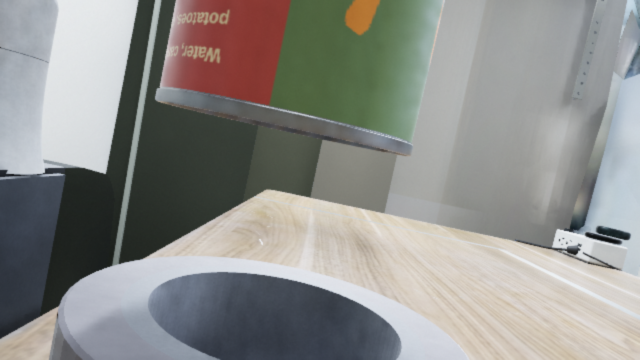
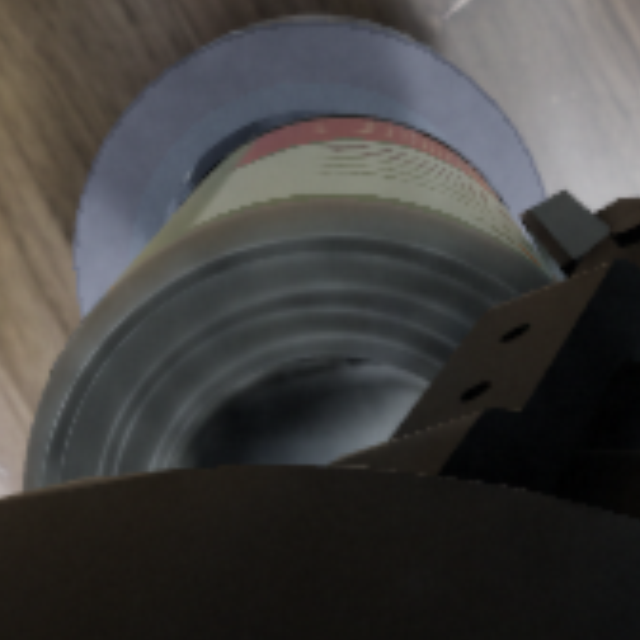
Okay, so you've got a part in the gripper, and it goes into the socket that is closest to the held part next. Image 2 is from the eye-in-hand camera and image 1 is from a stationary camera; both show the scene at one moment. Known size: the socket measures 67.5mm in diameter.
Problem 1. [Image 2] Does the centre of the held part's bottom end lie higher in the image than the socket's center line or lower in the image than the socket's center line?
Higher
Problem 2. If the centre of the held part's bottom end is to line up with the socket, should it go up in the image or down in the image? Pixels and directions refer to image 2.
Down
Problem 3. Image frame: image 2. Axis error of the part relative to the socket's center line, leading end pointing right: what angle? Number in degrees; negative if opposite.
1
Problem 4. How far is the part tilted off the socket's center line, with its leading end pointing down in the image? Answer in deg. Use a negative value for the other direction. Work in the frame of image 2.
1
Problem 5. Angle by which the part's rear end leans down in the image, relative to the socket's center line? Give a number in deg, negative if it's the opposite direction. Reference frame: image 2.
-1
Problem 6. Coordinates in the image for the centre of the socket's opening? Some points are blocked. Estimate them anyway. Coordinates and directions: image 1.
[278, 312]
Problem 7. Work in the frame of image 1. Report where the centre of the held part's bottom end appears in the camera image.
[286, 130]
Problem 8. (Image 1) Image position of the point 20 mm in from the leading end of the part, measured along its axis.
[302, 54]
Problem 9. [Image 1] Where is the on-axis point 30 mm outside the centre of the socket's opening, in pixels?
[301, 204]
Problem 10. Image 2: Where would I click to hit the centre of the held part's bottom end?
[343, 298]
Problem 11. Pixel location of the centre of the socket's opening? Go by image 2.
[313, 266]
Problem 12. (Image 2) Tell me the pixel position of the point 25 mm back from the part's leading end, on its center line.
[341, 334]
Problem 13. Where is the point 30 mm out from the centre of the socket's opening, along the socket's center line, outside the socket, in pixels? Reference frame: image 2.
[311, 300]
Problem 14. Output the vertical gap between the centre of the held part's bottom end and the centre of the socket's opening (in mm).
48.8
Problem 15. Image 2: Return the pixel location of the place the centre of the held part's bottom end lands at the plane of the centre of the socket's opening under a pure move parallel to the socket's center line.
[341, 243]
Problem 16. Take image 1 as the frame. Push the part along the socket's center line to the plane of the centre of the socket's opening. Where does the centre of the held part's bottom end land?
[249, 308]
